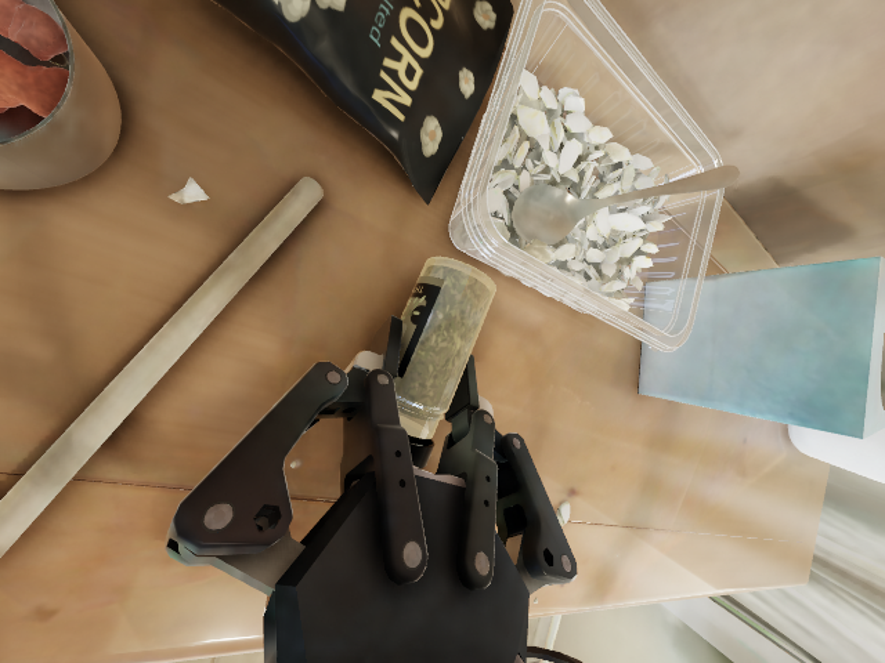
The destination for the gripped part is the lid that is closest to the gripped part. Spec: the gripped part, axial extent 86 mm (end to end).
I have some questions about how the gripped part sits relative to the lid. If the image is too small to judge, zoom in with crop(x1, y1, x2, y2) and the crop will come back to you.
crop(280, 240, 540, 500)
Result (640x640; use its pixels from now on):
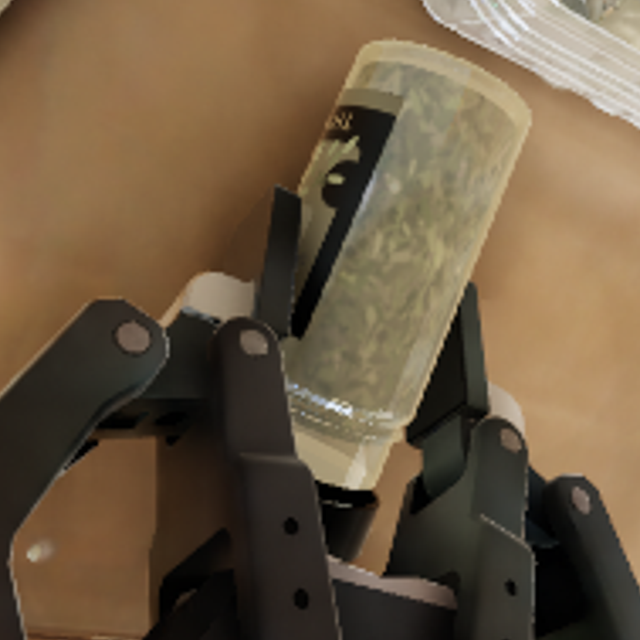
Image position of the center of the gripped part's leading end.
(293, 448)
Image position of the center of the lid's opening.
(285, 462)
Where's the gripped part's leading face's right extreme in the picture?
(376, 482)
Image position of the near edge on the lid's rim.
(276, 484)
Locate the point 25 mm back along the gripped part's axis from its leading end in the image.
(340, 337)
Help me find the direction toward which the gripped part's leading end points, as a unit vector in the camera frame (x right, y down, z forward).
[-0.38, 0.92, -0.12]
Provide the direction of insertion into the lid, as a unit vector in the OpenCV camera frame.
[-0.37, 0.92, -0.14]
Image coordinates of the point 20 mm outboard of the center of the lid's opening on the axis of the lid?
(320, 374)
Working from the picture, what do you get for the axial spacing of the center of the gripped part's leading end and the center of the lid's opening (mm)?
4.0
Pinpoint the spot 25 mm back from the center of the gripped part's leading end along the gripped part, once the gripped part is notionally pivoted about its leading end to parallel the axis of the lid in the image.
(338, 337)
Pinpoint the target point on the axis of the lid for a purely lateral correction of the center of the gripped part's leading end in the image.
(292, 444)
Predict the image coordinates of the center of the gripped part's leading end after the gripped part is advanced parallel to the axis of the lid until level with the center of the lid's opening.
(286, 466)
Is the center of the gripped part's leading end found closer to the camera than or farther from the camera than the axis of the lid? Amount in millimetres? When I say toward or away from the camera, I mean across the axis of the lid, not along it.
Unclear from this view: somewhere between 10.0 mm closer and 5.0 mm farther. A closer look or another angle would help.
